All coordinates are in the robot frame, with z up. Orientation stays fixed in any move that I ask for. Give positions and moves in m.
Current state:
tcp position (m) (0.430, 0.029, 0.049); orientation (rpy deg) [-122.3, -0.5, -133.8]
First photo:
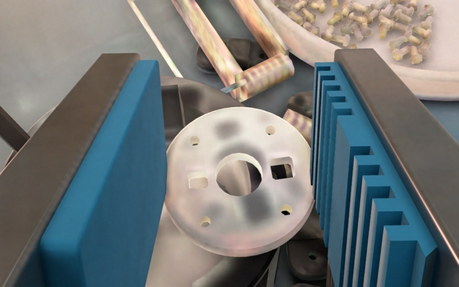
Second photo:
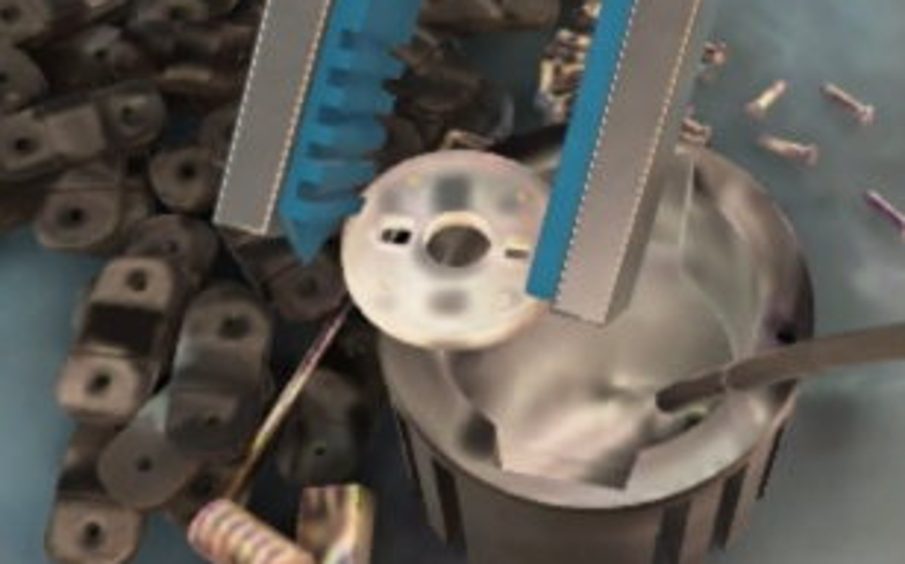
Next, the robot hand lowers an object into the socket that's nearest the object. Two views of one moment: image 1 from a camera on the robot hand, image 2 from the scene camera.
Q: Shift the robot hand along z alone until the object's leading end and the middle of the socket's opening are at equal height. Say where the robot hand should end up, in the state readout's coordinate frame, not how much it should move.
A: (0.430, 0.029, 0.046)

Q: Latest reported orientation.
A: [-122.3, -0.5, -133.8]
